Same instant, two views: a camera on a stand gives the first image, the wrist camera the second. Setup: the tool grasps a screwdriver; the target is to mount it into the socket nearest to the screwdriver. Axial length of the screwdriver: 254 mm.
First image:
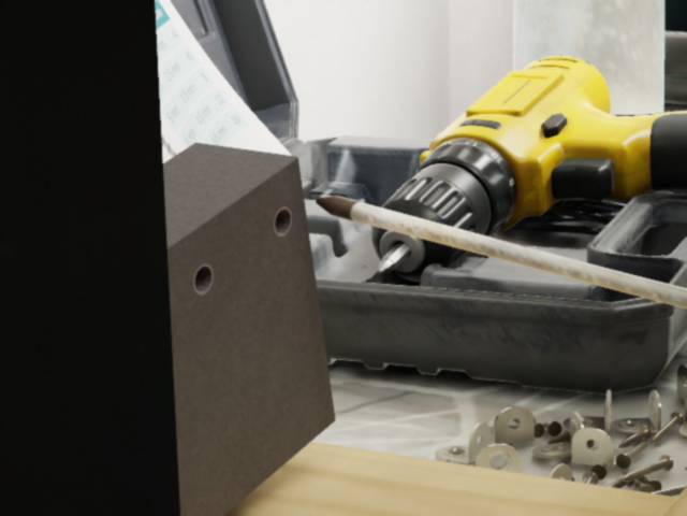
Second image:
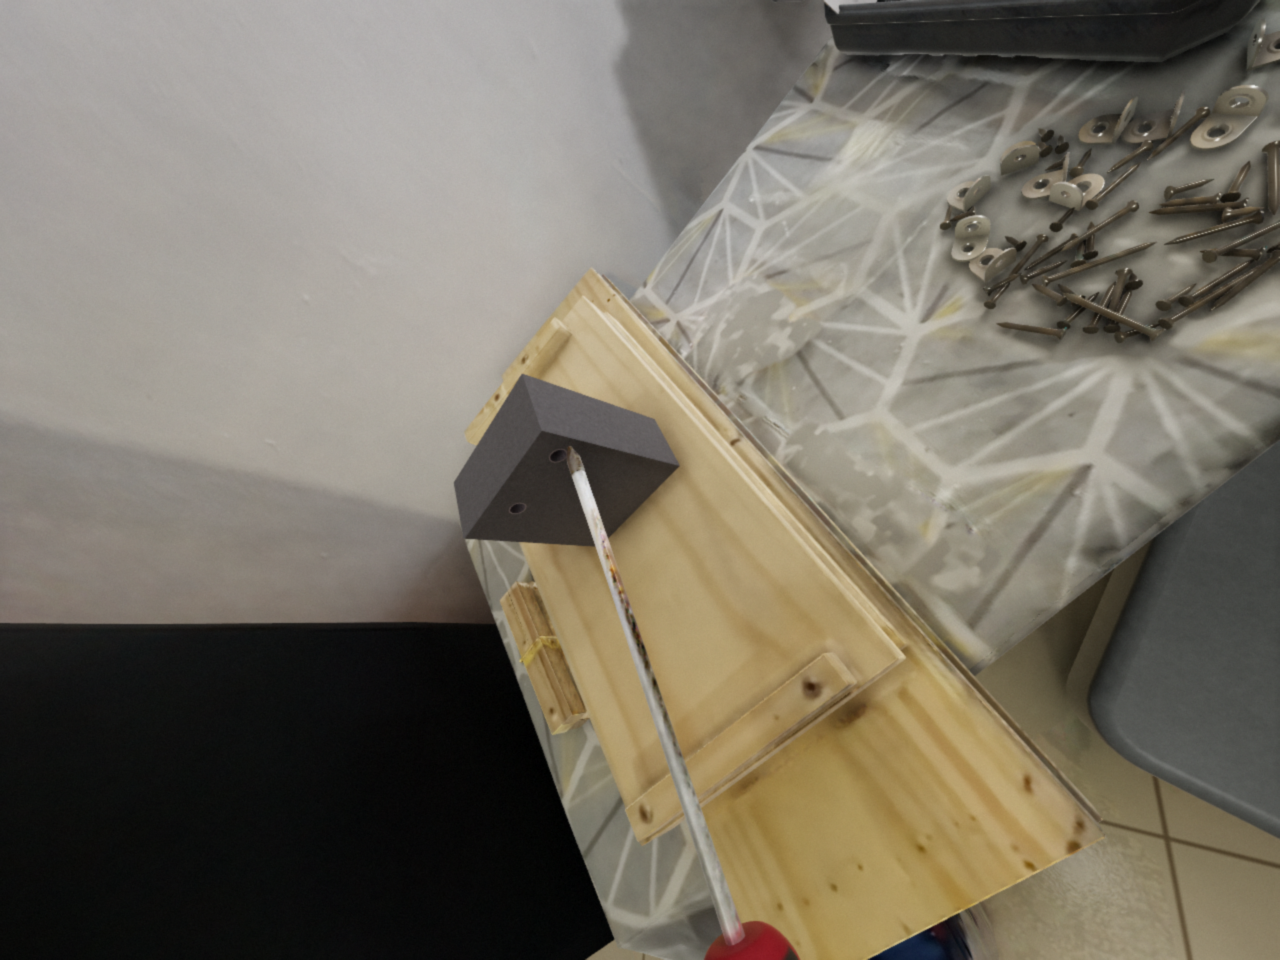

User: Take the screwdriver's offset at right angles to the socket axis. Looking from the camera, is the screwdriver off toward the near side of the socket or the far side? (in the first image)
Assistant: Far side

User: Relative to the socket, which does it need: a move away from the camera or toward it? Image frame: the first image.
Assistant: toward

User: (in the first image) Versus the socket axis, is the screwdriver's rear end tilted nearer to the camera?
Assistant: Yes

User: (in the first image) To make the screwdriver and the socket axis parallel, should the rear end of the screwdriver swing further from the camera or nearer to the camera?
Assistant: Further

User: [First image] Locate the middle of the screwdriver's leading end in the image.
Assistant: (317, 200)

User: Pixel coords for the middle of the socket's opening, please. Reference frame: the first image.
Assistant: (282, 221)

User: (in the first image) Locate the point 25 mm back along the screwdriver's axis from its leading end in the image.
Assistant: (396, 220)

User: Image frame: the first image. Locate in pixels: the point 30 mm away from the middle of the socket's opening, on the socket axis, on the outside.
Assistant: (381, 237)

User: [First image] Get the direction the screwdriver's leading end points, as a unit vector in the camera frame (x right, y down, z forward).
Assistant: [-0.80, -0.21, 0.56]

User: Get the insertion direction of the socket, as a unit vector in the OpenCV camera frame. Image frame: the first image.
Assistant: [-0.83, -0.14, 0.54]

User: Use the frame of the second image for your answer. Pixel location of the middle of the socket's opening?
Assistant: (558, 455)

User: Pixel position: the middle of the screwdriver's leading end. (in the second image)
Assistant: (569, 447)

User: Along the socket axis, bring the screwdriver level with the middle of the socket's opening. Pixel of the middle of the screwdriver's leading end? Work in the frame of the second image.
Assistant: (565, 438)

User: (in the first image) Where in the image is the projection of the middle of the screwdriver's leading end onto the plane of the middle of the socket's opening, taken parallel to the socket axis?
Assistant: (302, 198)
